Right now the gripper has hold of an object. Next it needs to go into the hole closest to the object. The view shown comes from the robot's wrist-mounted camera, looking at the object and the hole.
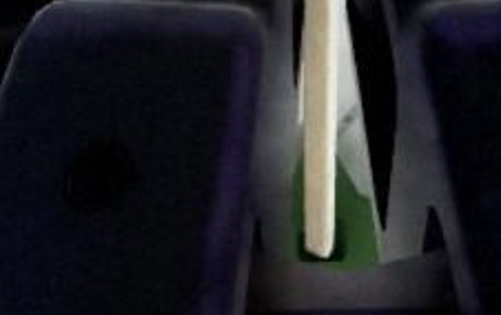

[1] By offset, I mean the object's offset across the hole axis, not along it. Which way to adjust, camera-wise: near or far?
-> Far.

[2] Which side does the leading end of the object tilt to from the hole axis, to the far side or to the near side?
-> far side

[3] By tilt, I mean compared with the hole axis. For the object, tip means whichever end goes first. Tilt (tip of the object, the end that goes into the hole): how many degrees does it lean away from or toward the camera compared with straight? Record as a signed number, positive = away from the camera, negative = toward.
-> 2°

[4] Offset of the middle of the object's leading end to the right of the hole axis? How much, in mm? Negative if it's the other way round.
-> -0.6

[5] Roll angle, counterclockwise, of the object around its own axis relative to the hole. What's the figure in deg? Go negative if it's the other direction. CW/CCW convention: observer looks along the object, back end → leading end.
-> -26

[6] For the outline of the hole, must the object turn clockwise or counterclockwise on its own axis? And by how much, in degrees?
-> counterclockwise, 26°
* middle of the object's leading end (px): (319, 245)
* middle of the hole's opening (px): (322, 240)
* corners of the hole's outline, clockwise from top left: (296, 219), (345, 217), (348, 261), (297, 263)
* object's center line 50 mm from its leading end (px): (319, 120)
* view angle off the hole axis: 26°
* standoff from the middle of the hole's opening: 3.9 mm
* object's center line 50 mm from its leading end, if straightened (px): (318, 111)
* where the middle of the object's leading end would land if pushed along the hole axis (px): (319, 254)
